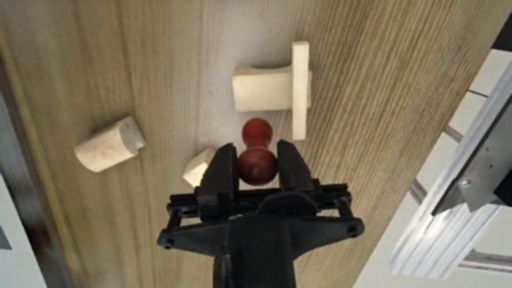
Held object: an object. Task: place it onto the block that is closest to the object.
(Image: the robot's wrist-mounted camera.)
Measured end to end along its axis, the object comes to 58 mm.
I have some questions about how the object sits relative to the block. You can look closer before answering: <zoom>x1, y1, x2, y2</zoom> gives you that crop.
<zoom>170, 0, 340, 170</zoom>
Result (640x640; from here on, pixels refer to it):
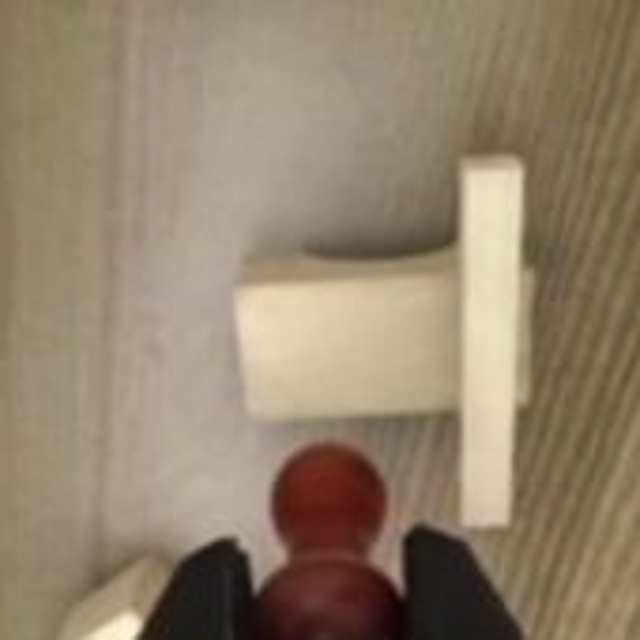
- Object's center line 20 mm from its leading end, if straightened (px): (326, 532)
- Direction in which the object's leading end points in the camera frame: [0.01, -0.56, 0.83]
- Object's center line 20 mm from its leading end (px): (328, 538)
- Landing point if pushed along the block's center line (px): (329, 467)
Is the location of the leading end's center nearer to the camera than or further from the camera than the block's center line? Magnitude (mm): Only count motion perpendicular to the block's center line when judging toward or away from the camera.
26.9 mm further
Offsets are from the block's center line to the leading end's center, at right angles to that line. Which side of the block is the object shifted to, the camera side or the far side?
The far side, 26.9 mm.
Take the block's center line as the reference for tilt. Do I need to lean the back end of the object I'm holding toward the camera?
Yes.
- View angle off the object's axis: 31°
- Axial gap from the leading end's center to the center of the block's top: 9.3 mm
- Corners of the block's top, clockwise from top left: (231, 286), (455, 272), (455, 411), (247, 422)
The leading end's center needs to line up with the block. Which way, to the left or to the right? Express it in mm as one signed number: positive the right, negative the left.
2.9
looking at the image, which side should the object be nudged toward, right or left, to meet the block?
right
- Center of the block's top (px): (347, 351)
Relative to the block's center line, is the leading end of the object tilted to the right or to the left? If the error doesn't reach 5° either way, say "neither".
neither
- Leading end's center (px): (328, 486)
